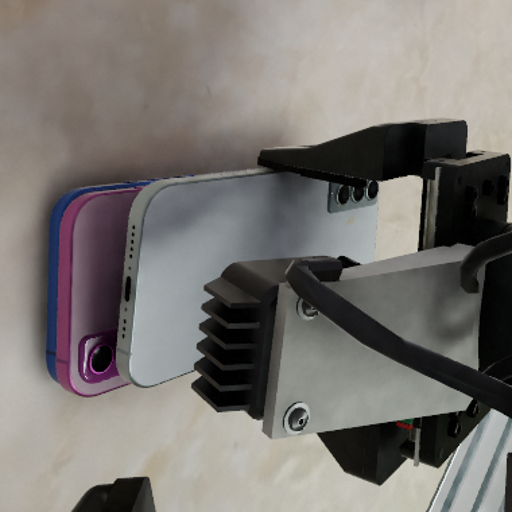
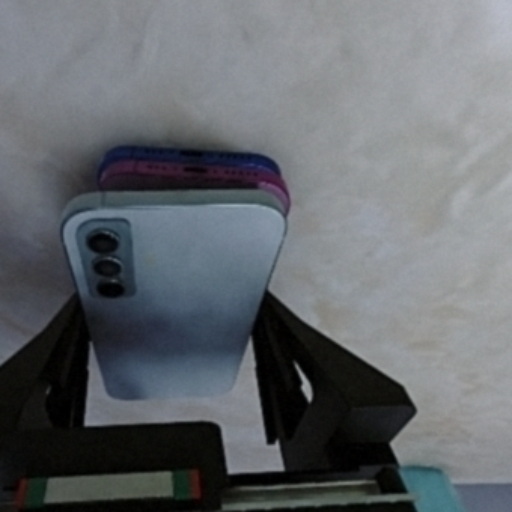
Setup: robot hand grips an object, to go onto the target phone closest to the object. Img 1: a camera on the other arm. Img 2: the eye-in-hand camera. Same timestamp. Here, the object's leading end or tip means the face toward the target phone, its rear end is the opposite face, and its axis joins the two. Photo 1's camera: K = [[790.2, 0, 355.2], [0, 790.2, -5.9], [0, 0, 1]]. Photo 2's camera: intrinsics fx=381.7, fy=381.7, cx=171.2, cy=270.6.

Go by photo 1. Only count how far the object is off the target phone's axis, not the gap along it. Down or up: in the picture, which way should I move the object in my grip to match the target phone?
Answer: down
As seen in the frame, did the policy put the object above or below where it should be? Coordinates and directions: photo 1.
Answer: Above
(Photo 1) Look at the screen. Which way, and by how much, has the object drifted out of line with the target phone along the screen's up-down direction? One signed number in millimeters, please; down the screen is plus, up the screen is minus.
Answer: -7.1 mm
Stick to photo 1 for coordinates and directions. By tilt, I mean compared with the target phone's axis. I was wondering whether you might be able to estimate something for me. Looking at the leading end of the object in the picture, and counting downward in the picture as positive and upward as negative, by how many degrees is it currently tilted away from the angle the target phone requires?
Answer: -7°
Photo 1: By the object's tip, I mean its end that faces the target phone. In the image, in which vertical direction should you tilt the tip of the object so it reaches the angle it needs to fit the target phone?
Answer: Down
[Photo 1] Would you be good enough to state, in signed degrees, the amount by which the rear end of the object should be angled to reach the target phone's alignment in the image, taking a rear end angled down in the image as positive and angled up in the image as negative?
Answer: -7°
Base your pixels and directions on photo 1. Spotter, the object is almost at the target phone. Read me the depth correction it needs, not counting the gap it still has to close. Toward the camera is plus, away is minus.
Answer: +6.4 mm
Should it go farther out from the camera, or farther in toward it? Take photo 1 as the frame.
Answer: Farther in toward the camera, 6.4 mm.
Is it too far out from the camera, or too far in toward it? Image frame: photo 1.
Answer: Too far out from the camera, 6.4 mm.
